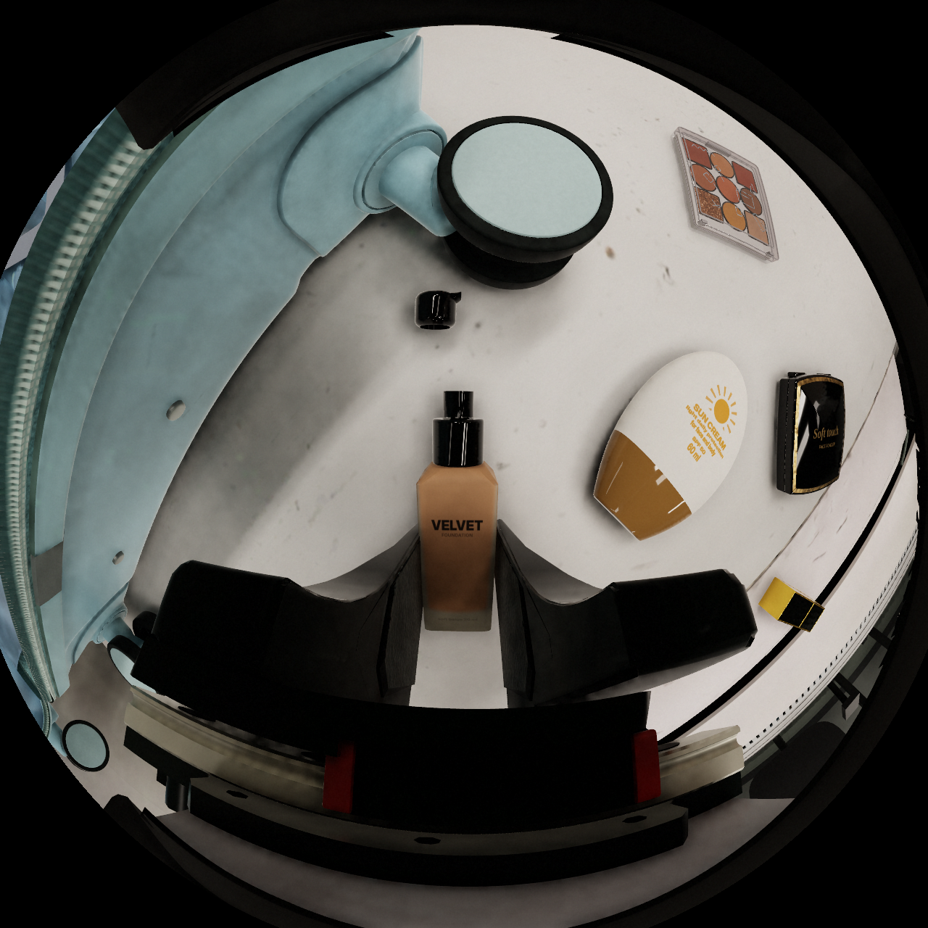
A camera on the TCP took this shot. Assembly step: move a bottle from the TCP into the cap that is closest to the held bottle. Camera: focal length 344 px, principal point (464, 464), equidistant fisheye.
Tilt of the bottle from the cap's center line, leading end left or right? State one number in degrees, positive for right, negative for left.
-1
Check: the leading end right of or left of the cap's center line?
right
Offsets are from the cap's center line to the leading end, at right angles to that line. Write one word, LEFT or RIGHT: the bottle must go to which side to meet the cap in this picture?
LEFT
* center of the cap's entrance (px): (434, 327)
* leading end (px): (458, 391)
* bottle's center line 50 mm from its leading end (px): (458, 520)
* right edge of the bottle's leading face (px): (473, 391)
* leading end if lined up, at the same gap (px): (433, 390)
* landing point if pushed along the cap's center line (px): (460, 328)
